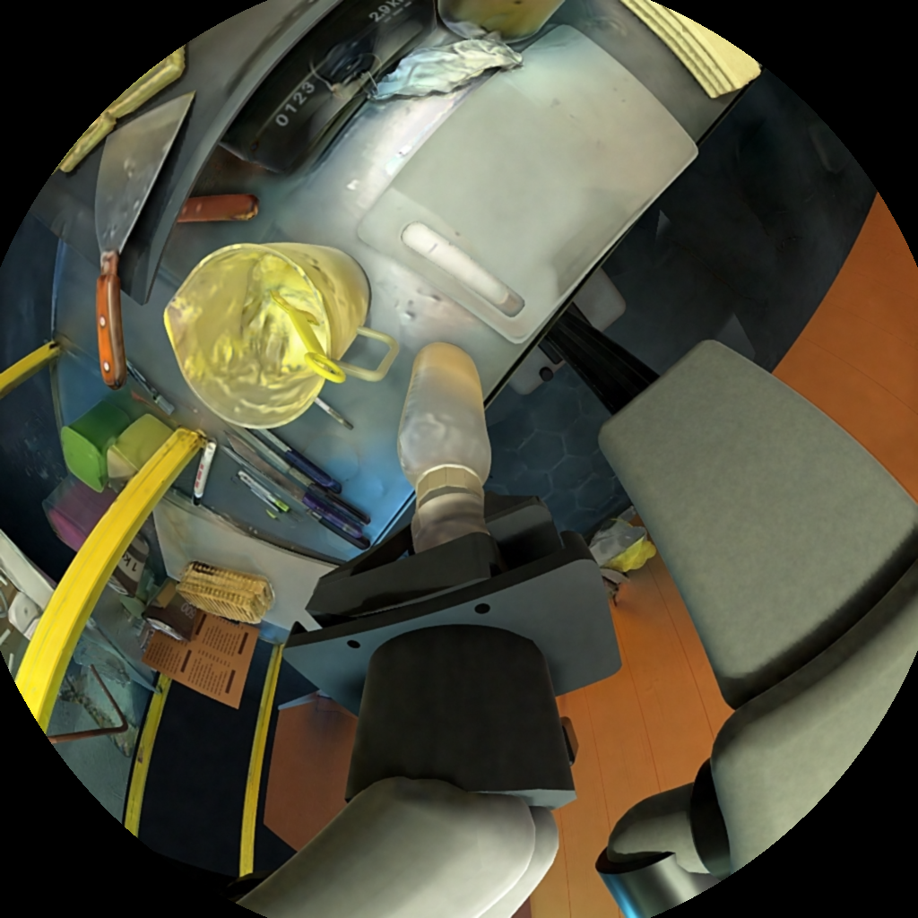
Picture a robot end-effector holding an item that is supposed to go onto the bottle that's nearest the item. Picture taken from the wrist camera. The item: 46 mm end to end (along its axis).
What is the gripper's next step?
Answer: Swing the item's rear end 5° left, pivoting on its leading end. Then slide it straight on.
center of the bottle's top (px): [450, 511]
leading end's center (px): [451, 521]
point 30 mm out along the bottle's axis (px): [452, 553]
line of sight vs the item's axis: 48°
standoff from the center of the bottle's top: 8 mm
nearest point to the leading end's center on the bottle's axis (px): [450, 521]
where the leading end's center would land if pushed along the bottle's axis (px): [451, 511]
